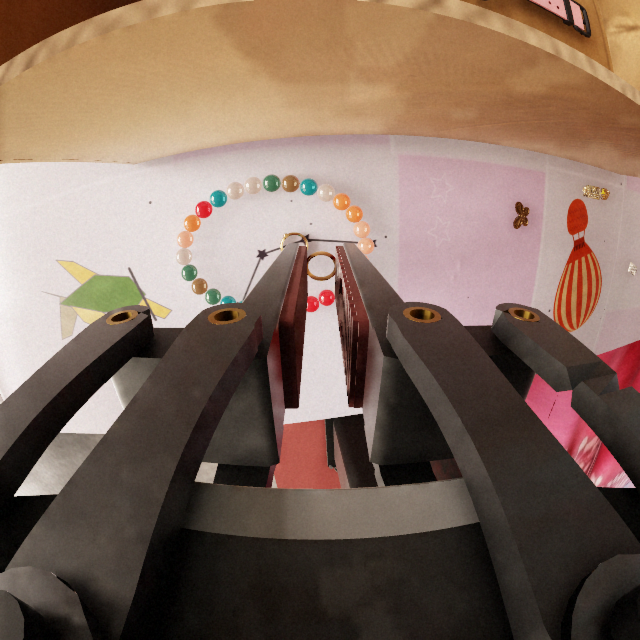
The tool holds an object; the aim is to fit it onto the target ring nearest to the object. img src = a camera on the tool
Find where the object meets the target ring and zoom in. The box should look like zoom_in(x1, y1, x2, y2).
zoom_in(250, 200, 370, 320)
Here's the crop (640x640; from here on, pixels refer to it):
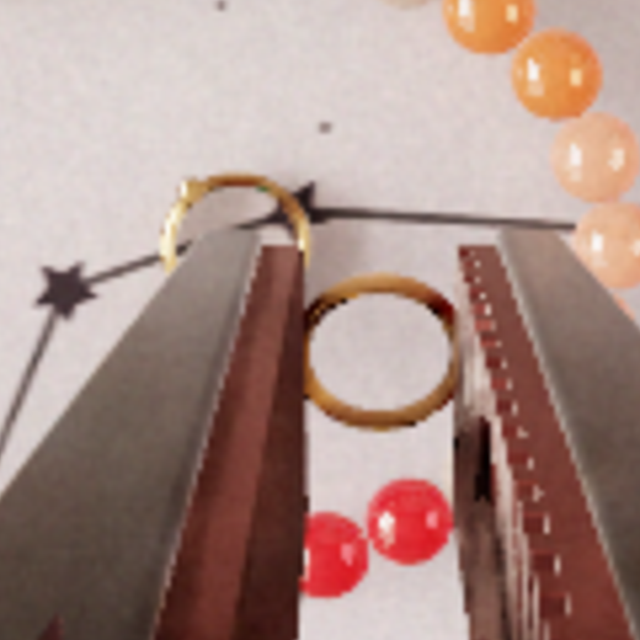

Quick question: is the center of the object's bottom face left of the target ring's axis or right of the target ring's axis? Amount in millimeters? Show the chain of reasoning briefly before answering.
Leading end at (384, 343), target ring at (233, 244)
Gap along the axis ≈ 20.9 mm
Pushed straight on, it lands at (349, 284)
Its miss has a component of 116.4 px right
Scale that way ≈ 11.95 px/mm
Offset = 116.4 / 11.95 = 9.7 mm
Answer: right, 9.7 mm

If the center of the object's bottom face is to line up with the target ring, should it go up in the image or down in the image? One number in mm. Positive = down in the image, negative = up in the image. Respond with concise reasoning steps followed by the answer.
Leading end at (384, 343), target ring at (233, 244)
Gap along the axis ≈ 20.9 mm
Pushed straight on, it lands at (349, 284)
Its miss has a component of 43.8 px down in the image
Scale that way ≈ 11.66 px/mm
Offset = 43.8 / 11.66 = 3.8 mm
Answer: -3.8
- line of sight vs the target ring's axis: 11°
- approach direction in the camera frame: [-0.13, -0.40, 0.90]
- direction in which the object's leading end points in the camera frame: [-0.01, -0.63, 0.78]
